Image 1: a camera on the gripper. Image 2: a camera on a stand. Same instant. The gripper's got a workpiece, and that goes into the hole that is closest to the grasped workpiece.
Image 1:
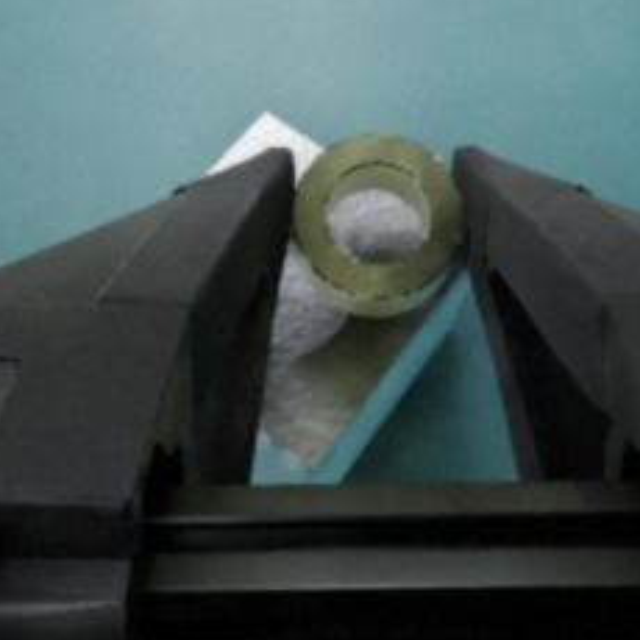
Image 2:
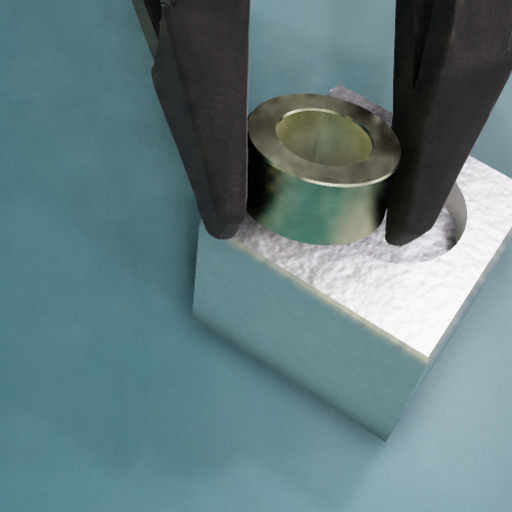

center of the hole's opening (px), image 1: (270,277)
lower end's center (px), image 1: (373,237)
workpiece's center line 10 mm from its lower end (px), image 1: (377,217)
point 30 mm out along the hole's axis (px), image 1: (274,177)
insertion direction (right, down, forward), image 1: [-0.07, 0.57, 0.82]
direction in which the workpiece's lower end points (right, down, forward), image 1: [-0.02, 0.39, 0.92]
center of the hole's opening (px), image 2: (392,200)
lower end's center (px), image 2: (311,196)
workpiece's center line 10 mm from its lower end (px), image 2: (322,146)
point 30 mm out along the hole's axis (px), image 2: (437,72)
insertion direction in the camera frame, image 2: [-0.17, 0.59, 0.79]
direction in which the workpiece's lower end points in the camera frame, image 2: [-0.19, 0.74, 0.64]
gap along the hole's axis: 5.7 mm
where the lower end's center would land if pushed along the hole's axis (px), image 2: (306,217)
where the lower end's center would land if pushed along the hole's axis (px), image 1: (370,254)

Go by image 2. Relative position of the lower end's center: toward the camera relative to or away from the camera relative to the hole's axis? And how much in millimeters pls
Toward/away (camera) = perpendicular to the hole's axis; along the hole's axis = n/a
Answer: toward, 9.3 mm

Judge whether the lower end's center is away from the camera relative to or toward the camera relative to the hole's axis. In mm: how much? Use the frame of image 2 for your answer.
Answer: toward, 9.3 mm

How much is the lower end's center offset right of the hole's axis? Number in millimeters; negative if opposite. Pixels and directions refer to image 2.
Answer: -13.5

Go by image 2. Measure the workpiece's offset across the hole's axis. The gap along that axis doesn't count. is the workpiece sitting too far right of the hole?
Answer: no

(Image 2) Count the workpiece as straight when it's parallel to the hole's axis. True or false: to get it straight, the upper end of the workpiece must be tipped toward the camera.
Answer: True

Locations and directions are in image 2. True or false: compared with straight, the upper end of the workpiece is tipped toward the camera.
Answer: False
